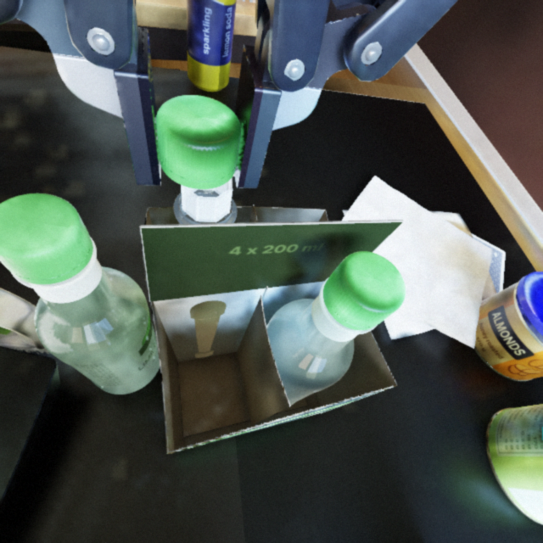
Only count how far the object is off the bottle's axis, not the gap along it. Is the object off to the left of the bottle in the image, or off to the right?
It's off to the left.
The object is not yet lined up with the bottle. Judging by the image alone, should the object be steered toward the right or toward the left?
Toward the right
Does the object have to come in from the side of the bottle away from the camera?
No
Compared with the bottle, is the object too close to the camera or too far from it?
Too close
